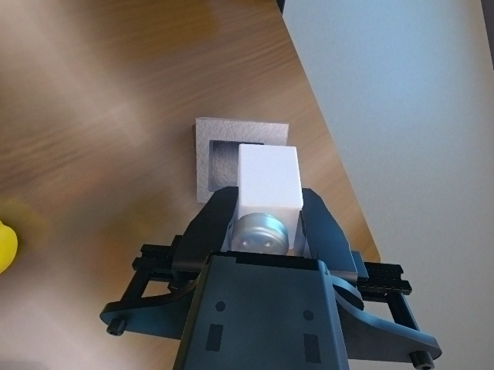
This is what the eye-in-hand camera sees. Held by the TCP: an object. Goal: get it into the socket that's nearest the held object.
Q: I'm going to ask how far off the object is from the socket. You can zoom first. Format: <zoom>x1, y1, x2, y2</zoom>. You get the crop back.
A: <zoom>150, 60, 380, 290</zoom>
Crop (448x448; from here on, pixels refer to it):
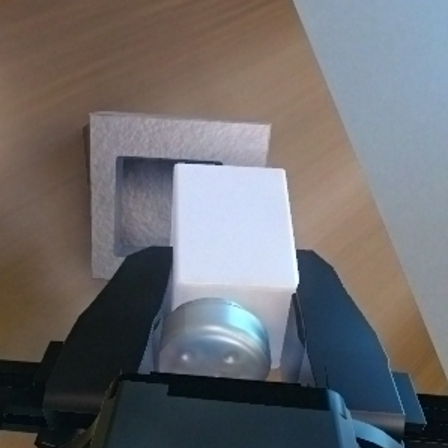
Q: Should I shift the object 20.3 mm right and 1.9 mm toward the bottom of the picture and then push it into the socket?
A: No. That move goes the wrong way. Swing the object's rear end 18 degrees toward the top of the picture, pivoting on its leading end. Move the object 20.3 mm left and 1.9 mm toward the bottom of the picture. Then guide it straight in.
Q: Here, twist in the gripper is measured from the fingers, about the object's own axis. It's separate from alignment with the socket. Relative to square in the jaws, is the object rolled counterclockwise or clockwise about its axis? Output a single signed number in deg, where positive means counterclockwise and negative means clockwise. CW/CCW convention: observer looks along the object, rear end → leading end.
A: -2
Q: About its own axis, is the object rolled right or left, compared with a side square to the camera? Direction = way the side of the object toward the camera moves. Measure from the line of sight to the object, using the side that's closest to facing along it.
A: right
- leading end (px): x=223, y=211
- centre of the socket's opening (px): x=166, y=210
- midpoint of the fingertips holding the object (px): x=227, y=276
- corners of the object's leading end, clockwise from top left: x=171, y=161, x=285, y=167, x=269, y=255, x=170, y=250
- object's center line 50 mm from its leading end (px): x=226, y=317
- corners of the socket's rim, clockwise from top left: x=113, y=155, x=223, y=161, x=215, y=263, x=113, y=256
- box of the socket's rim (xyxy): [113, 155, 223, 263]
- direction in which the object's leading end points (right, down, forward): [0.05, -0.58, 0.81]
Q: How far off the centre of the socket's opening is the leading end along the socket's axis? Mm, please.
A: Hard to tell from nearly end-on: roughly 5 to 22 mm. A look from the side would settle it.
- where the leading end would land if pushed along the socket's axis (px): x=223, y=206
